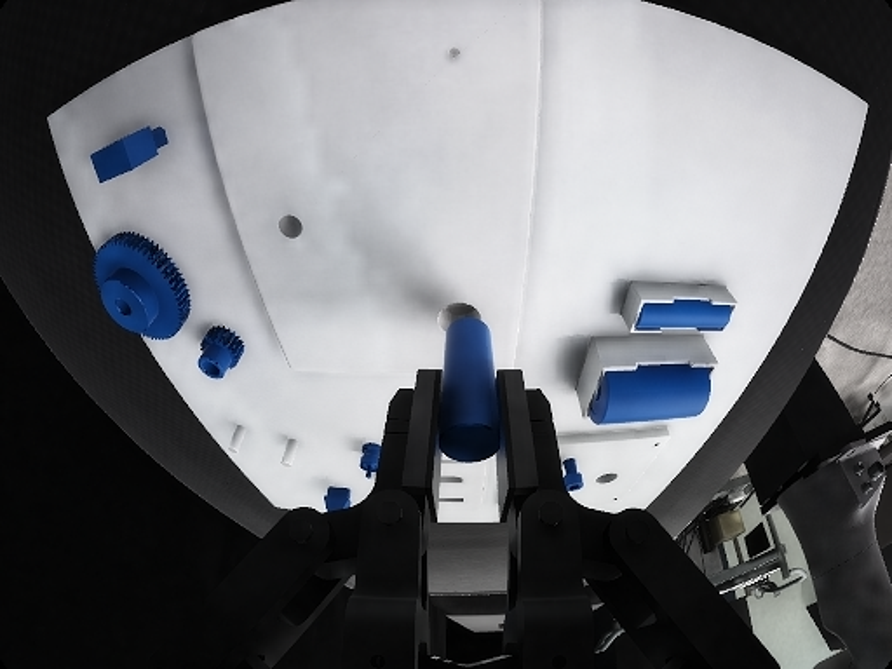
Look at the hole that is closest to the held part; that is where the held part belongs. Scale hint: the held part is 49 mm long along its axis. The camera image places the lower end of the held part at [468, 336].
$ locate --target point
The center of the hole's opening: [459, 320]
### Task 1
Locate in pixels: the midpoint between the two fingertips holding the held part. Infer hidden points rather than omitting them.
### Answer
[469, 408]
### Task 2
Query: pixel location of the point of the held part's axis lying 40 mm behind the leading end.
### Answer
[469, 419]
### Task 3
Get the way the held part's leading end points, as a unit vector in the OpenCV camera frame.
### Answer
[0.04, -0.56, 0.83]
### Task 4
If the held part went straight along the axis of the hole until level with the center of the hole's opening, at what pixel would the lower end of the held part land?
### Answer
[467, 310]
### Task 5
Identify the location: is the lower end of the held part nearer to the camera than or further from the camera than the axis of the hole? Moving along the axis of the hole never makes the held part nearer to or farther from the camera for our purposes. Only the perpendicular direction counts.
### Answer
Nearer
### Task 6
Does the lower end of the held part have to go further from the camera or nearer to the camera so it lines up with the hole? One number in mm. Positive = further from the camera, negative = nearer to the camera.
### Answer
5
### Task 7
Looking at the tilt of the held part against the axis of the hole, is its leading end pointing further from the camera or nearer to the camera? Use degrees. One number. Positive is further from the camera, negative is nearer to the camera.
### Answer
8
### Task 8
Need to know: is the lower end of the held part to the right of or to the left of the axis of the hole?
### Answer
Right
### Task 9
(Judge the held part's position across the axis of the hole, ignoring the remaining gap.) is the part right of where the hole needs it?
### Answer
yes
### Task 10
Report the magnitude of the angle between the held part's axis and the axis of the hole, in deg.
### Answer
8 degrees
